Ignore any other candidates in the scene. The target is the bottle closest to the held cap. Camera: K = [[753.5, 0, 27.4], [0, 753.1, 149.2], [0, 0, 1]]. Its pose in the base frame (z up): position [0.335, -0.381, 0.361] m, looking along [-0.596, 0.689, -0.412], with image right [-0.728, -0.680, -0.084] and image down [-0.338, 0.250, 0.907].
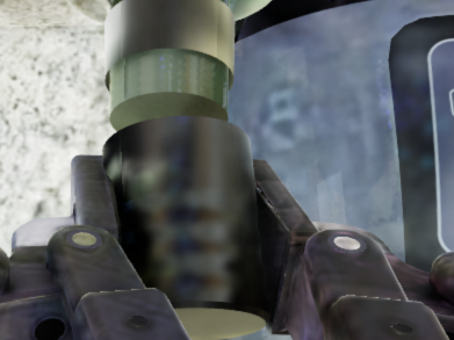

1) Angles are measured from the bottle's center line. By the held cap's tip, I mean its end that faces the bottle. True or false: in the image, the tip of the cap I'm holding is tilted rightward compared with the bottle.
False
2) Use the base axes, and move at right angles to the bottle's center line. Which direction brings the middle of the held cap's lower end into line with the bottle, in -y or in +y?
+y
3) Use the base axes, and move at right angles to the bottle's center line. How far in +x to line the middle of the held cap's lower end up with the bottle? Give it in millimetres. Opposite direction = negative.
-9.4
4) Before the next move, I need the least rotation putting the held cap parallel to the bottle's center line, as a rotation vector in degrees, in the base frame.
[-3, 2, 0]
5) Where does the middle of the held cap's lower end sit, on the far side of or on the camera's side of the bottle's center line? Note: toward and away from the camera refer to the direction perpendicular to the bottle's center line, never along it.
Camera's side
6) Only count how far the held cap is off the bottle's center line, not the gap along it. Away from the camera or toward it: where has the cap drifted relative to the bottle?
Toward it
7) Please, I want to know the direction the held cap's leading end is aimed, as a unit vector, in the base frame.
[0.03, 0.06, -1.00]
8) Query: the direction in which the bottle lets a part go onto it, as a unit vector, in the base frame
[0.00, 0.00, -1.00]
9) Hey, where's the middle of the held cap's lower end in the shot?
[175, 149]
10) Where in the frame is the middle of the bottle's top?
[168, 120]
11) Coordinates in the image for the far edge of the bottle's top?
[168, 145]
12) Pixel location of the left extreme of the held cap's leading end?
[102, 153]
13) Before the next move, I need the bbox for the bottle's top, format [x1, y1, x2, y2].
[109, 91, 228, 145]
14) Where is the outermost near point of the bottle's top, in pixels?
[167, 91]
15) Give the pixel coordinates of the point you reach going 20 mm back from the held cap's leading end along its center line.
[181, 239]
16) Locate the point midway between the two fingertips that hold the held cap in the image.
[165, 195]
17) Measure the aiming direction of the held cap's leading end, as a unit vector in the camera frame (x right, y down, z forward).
[0.02, -0.90, 0.43]
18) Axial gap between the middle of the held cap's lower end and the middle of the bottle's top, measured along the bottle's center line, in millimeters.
13.7 mm
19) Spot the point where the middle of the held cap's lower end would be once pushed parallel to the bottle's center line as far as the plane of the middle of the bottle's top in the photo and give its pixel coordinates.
[175, 93]
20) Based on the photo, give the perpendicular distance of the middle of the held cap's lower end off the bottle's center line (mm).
13.1
